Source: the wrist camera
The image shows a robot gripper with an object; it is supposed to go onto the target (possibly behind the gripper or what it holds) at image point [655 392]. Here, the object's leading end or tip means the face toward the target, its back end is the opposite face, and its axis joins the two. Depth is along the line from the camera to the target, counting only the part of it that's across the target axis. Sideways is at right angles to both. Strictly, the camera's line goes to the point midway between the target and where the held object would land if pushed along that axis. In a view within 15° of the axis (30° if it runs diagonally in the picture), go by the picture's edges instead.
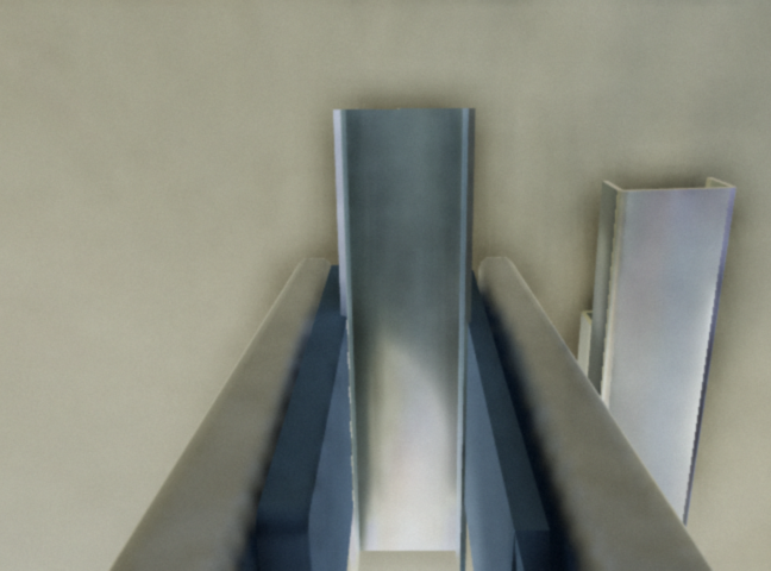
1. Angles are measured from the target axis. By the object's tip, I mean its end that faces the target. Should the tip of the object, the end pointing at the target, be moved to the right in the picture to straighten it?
Yes
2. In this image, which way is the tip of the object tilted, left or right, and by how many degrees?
Left, 1.6 degrees
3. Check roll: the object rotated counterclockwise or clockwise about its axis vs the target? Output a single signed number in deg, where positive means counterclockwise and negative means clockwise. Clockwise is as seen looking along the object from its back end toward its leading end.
-1.3
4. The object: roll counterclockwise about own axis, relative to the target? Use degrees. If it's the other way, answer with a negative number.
-1.3
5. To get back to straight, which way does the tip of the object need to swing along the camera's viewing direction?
Toward the camera
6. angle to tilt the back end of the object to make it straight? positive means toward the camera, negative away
-3.7°
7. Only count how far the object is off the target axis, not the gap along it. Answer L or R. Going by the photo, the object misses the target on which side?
L
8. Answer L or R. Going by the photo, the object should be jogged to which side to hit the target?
R
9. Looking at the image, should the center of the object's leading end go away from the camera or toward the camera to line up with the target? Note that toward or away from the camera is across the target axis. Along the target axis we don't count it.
Away
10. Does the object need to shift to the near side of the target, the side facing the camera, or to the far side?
far
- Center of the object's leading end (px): (406, 349)
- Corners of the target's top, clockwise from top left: (617, 189), (741, 185), (686, 555), (587, 557)
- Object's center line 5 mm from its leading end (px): (406, 367)
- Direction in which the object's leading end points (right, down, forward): [0.00, -0.27, 0.96]
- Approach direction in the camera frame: [0.00, -0.34, 0.94]
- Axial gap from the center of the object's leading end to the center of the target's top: 4.2 mm
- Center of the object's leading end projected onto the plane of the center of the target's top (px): (405, 333)
